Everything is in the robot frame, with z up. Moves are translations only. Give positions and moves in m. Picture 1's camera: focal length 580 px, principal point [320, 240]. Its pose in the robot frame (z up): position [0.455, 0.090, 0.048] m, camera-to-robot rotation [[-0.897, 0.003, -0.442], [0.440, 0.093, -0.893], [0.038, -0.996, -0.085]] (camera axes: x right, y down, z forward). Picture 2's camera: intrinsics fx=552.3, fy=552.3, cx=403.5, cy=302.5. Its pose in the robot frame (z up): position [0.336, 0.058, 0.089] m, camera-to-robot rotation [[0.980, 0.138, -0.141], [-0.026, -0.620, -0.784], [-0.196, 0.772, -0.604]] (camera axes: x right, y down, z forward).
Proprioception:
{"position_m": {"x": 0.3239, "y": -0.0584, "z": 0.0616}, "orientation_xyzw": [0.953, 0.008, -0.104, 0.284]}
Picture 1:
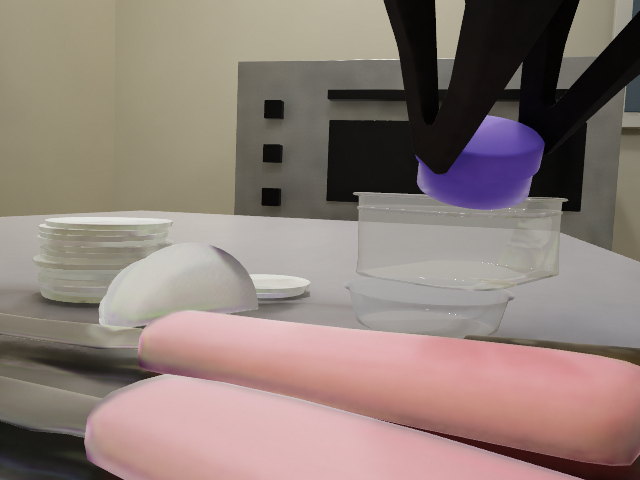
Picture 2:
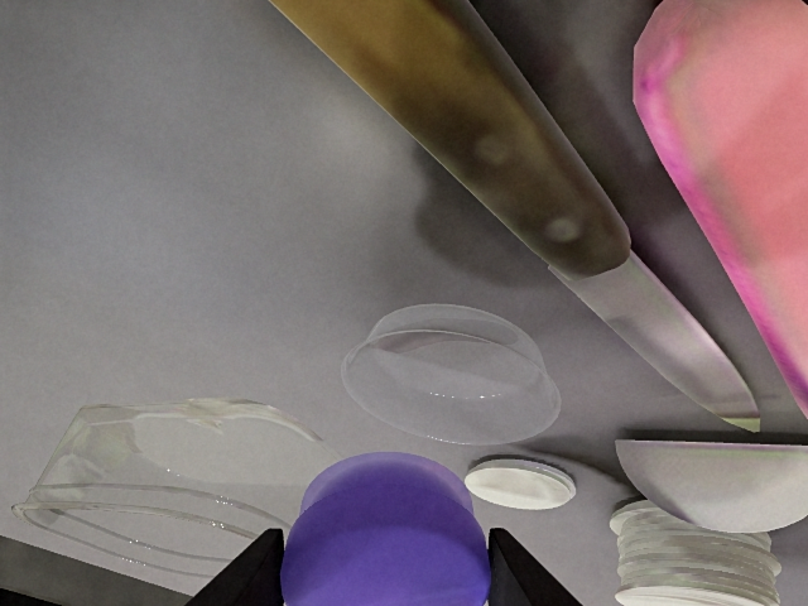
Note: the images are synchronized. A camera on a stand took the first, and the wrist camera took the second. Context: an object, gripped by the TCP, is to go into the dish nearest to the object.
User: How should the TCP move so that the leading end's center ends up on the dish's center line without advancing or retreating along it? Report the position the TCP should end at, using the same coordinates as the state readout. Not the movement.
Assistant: {"x": 0.3320, "y": -0.0694, "z": 0.0616}
